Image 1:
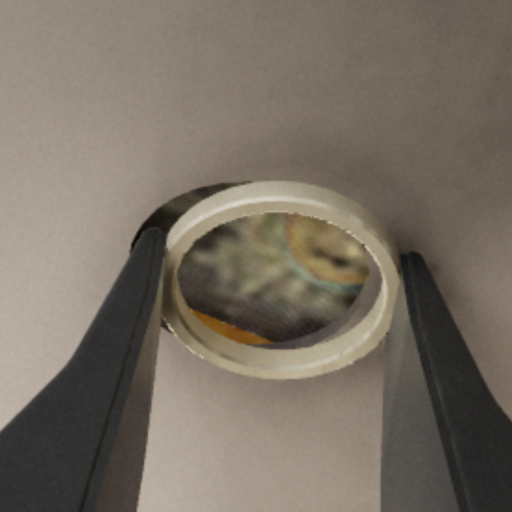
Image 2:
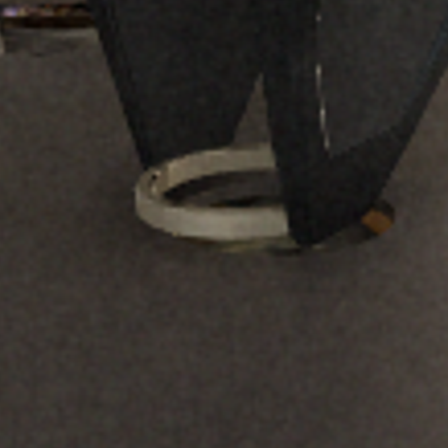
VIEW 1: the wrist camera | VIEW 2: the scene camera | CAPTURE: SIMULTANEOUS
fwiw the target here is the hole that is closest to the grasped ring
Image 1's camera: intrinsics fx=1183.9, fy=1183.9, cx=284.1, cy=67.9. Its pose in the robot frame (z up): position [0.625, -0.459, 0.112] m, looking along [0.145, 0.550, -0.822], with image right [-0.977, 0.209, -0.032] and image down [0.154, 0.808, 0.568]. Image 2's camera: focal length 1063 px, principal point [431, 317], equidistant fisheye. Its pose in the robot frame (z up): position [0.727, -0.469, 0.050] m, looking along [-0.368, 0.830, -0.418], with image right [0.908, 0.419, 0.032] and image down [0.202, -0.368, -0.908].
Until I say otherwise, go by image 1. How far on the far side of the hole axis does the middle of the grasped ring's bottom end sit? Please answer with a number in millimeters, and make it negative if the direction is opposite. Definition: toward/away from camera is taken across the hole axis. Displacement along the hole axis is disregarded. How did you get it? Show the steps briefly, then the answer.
Image 1: leading end at [279, 275], hole at [248, 274]
Image 2: leading end at [250, 198], hole at [280, 214]
Let g be the gap along the axis, d the offset away from image 1's camera, and s the offset to the right in image 1
s ≈ 4.0 mm
In image 1 it looks -0.1 mm out along the axis: 0.7 g + 0.71 d - 0.01 s = -0.1
In image 2 it looks -4.0 mm across the axis (right is positive): 0.74 d - 0.67 s = -4.0
Solving: g = 1.7 mm, d = -1.8 mm
Final answer: -1.8

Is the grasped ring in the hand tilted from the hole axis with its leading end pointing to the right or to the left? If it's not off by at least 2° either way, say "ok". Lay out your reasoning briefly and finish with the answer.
Leading end at [279, 275]
10 mm back along its center line: [277, 334]
If it were straight, that would be at [276, 336]
The difference has a component of 0.8 px to the right
At about 8.5 px/mm, that's 0.8 / 8.5 = 0.1 mm
Its tail end leans asin(0.1 / 10) = 1° that way, so its leading end points to the left
Final answer: ok

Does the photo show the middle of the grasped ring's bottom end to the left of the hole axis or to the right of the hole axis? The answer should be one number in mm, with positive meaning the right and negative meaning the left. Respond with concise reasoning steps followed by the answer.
Leading end at [279, 275], hole at [248, 274]
Gap along the axis ≈ 1.7 mm
Pushed straight in, it lands at [280, 266]
Its miss has a component of 31.5 px to the right
Scale that way ≈ 7.92 px/mm
Offset = 31.5 / 7.92 = 4.0 mm
Final answer: 4.0

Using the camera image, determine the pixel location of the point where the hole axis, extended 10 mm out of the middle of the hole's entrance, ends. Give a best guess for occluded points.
[243, 333]

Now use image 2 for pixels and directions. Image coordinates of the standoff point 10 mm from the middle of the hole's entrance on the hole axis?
[279, 142]

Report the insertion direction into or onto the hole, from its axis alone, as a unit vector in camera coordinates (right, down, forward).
[-0.03, 0.91, 0.42]

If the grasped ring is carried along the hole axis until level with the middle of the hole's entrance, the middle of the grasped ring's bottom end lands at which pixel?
[250, 210]

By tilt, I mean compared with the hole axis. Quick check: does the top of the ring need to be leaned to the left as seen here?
No.

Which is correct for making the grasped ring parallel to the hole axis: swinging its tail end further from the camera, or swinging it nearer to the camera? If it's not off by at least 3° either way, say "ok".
ok
